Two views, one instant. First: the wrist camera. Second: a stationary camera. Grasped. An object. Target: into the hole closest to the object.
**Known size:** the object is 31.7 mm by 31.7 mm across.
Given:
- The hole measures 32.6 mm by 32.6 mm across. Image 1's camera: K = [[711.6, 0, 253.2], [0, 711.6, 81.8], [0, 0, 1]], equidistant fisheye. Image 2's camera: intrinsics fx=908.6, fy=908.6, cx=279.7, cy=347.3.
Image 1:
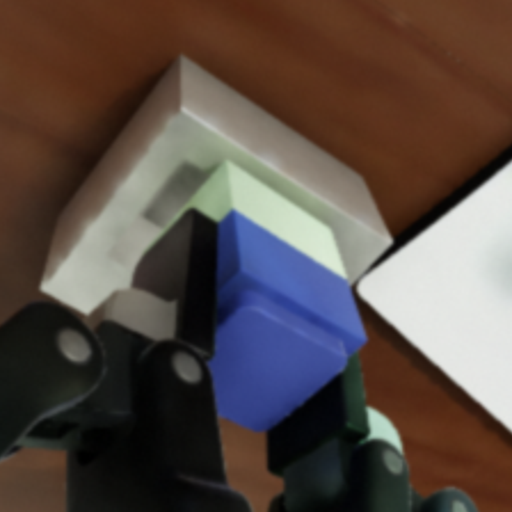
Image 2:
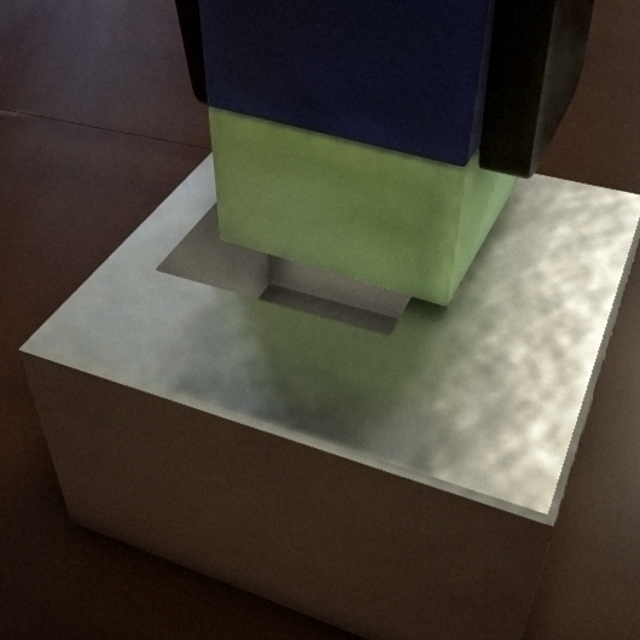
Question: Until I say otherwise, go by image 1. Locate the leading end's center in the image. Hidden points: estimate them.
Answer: (236, 240)

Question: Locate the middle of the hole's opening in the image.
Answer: (200, 242)

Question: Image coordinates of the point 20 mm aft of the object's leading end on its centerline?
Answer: (243, 295)

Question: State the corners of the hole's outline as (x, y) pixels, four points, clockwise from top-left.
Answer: (183, 158), (296, 227), (214, 315), (105, 255)

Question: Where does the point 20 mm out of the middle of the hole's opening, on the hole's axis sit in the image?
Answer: (203, 295)

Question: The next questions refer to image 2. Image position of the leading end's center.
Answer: (375, 206)

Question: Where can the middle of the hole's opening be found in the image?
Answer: (318, 231)

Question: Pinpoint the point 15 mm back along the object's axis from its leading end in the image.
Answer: (381, 108)

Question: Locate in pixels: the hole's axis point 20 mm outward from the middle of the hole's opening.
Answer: (317, 96)

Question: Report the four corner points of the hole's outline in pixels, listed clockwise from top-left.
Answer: (262, 150), (468, 195), (389, 335), (154, 270)

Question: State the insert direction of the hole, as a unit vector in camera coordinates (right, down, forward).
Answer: [0.03, 0.74, 0.68]

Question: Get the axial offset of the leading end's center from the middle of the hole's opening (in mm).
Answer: 1.7

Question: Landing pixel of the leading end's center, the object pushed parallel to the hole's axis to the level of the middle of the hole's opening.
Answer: (375, 217)

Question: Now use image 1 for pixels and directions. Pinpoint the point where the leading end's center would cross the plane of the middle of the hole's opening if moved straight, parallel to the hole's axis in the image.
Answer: (236, 236)

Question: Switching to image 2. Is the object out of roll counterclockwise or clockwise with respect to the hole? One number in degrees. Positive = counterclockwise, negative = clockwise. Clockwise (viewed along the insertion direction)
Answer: -2.0

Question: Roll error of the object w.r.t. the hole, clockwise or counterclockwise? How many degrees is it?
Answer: 2.0° clockwise

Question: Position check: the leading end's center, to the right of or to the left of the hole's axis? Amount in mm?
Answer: 7.9 mm right

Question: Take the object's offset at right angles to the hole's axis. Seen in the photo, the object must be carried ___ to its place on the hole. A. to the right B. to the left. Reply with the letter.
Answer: B

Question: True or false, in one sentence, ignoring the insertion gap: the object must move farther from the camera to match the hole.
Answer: False, it must not move farther from the camera.

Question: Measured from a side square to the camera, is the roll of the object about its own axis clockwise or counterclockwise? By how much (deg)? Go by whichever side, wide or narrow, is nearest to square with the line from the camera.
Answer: 20.8° clockwise
